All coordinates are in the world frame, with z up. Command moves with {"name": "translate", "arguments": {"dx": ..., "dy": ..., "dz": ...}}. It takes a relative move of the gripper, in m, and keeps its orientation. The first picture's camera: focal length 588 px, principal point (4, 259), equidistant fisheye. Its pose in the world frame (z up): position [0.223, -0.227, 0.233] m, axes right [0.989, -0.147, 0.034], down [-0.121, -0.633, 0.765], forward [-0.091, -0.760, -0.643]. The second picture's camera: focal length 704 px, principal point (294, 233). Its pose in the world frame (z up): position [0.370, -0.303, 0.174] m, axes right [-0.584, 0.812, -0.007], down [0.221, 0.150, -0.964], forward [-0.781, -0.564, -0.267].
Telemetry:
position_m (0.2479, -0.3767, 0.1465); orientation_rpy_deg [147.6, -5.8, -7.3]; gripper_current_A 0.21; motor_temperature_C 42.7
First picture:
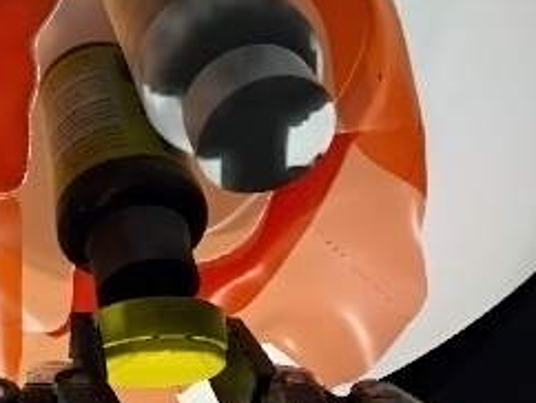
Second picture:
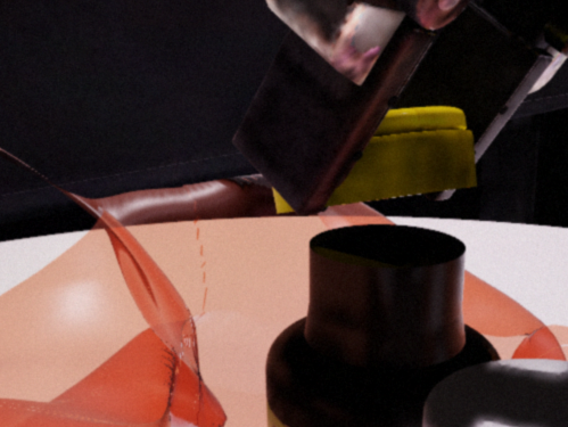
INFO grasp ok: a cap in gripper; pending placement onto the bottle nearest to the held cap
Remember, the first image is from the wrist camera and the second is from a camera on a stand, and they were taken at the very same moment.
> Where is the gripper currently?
(0.2479, -0.3767, 0.1465)
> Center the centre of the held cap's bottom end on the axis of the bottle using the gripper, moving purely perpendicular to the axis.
{"name": "translate", "arguments": {"dx": -0.0006, "dy": 0.0024, "dz": 0.0000}}
